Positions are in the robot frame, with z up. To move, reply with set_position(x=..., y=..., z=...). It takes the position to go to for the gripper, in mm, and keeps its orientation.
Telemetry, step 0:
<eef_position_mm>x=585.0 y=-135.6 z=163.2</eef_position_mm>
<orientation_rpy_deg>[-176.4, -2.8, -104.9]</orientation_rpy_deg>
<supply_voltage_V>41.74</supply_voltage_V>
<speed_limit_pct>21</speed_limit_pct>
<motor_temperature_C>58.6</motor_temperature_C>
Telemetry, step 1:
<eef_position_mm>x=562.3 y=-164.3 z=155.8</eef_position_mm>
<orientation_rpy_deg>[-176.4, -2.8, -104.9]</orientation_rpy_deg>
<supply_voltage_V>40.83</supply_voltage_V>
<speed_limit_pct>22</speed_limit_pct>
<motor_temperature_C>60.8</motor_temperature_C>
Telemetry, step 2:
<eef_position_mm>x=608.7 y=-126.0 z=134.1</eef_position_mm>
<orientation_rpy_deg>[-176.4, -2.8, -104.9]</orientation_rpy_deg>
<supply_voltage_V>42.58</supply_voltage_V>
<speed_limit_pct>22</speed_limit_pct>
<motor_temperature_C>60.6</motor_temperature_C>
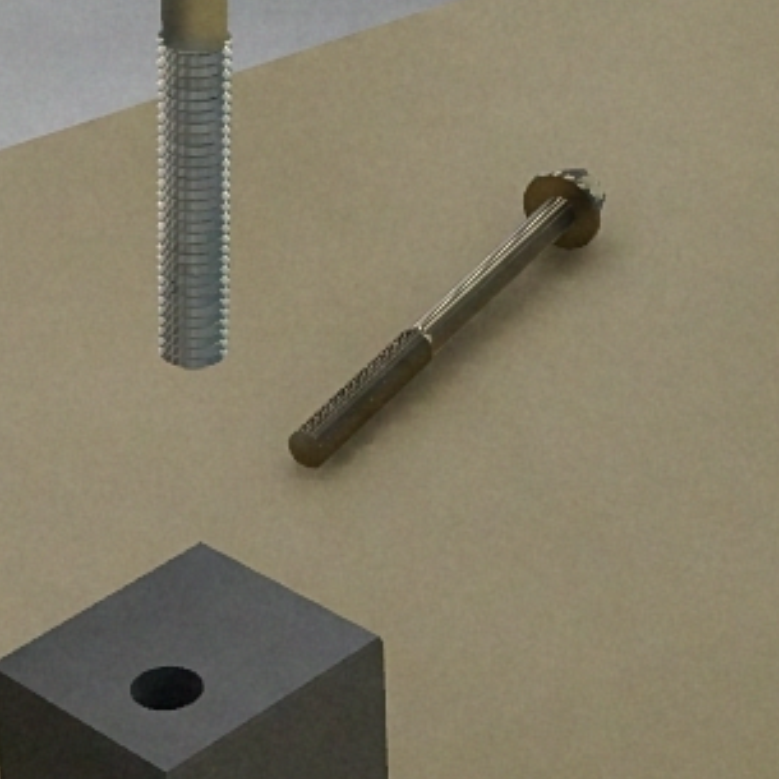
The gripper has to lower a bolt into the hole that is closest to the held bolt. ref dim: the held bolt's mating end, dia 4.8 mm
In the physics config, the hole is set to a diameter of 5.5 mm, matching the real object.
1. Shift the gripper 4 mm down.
set_position(x=608.7, y=-126.0, z=130.1)

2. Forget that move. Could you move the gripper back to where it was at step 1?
set_position(x=562.3, y=-164.3, z=155.8)

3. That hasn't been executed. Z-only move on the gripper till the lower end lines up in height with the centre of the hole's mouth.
set_position(x=608.7, y=-126.0, z=104.8)
